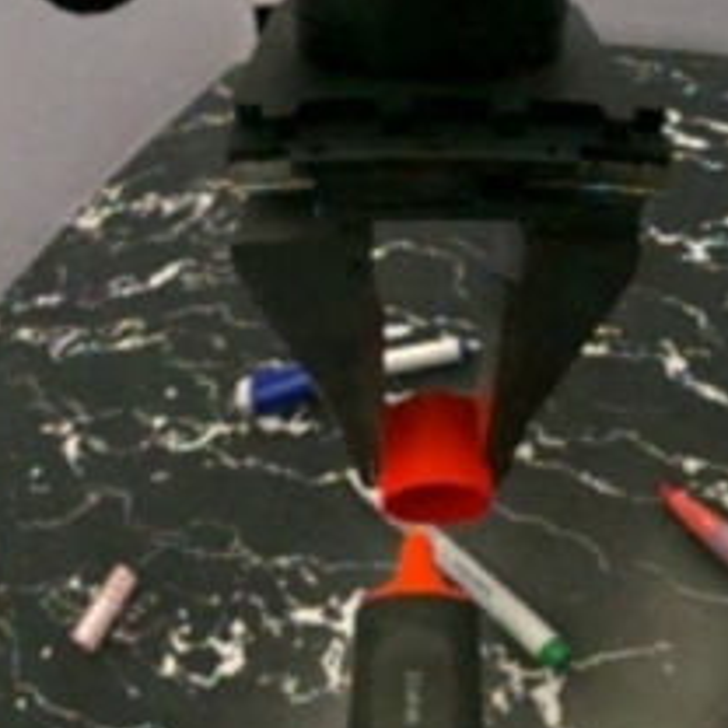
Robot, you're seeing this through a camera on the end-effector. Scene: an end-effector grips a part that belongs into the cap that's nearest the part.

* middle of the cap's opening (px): (435, 504)
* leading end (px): (418, 529)
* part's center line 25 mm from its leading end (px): (417, 608)
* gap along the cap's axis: 6 mm
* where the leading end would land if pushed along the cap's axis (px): (418, 509)
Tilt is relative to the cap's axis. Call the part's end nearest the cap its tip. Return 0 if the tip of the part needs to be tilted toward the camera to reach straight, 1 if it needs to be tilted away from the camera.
0
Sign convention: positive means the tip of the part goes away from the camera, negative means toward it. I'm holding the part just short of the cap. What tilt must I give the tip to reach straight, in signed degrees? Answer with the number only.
-10
